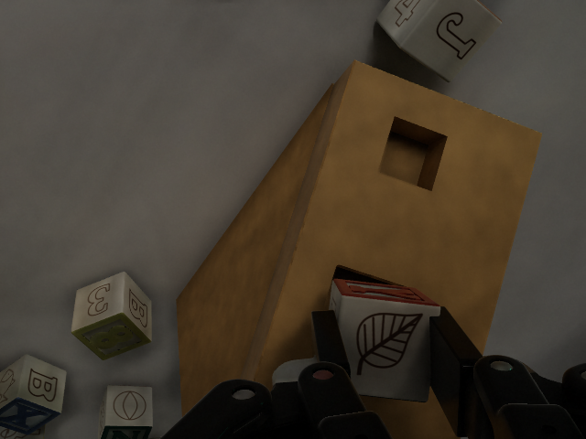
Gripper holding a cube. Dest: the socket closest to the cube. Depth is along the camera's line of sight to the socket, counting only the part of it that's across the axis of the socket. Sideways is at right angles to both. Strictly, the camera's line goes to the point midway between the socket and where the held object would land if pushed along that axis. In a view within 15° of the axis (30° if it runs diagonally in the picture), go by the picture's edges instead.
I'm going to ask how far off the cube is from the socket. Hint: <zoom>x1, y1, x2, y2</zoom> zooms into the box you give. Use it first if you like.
<zoom>220, 170, 460, 410</zoom>
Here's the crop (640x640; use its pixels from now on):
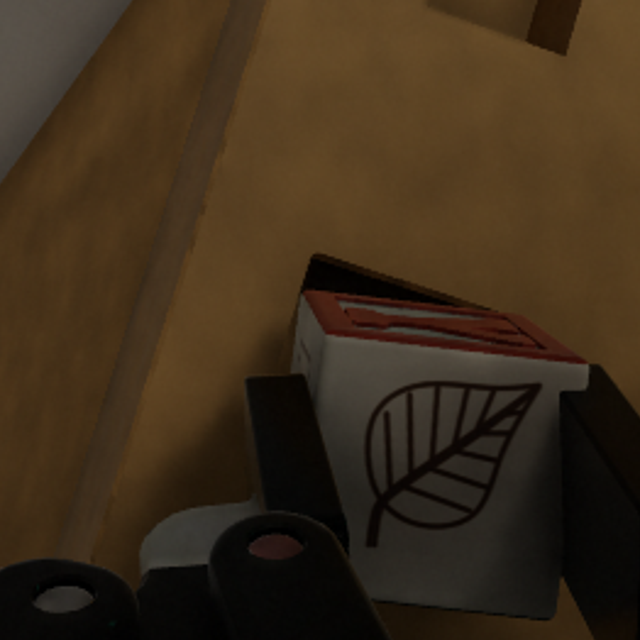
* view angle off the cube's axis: 16°
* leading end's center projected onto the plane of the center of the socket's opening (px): (364, 398)
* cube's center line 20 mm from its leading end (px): (425, 454)
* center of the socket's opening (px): (385, 396)
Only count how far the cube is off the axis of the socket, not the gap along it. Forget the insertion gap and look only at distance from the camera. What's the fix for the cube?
Move it away from the camera.
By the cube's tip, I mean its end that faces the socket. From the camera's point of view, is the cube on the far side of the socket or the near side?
The near side
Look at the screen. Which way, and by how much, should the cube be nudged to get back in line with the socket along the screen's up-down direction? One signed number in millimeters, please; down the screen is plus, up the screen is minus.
-1 mm
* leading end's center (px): (399, 412)
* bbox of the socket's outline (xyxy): [242, 250, 522, 541]
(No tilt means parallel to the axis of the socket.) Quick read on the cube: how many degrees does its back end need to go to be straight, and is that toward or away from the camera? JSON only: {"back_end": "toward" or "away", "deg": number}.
{"back_end": "away", "deg": 6}
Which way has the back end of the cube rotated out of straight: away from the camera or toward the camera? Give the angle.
Toward the camera, 6°
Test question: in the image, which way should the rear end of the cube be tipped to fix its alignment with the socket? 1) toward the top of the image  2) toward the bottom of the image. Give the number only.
1
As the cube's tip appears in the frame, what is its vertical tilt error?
Tip tilted up
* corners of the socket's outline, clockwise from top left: (312, 250), (522, 319), (459, 541), (242, 476)
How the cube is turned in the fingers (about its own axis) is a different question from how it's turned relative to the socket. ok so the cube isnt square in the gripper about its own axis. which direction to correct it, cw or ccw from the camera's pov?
ccw
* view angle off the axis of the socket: 19°
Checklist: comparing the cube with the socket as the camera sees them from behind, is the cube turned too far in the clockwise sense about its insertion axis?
No
